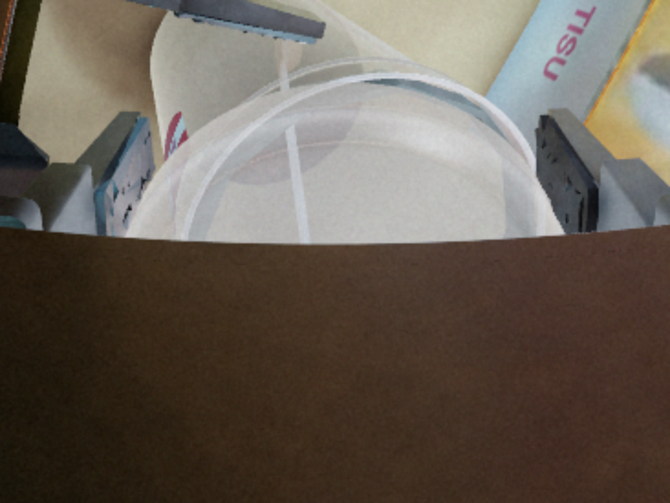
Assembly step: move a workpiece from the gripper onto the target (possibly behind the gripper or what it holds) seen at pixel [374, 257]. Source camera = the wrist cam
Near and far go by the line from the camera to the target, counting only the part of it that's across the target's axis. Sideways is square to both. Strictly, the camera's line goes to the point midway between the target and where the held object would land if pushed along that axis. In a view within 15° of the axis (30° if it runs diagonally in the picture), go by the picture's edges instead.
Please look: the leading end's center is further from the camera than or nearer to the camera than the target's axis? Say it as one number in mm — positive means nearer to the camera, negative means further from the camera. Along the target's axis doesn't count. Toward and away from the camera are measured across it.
9
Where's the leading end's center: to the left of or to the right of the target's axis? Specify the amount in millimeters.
Left, 10 mm
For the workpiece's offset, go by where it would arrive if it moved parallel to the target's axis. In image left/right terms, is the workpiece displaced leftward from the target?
Yes
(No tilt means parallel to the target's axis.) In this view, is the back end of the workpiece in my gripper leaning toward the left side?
Yes
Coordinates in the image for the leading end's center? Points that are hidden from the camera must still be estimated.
(344, 286)
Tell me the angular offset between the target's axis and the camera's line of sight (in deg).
33 deg
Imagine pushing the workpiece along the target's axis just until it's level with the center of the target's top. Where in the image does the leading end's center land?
(324, 252)
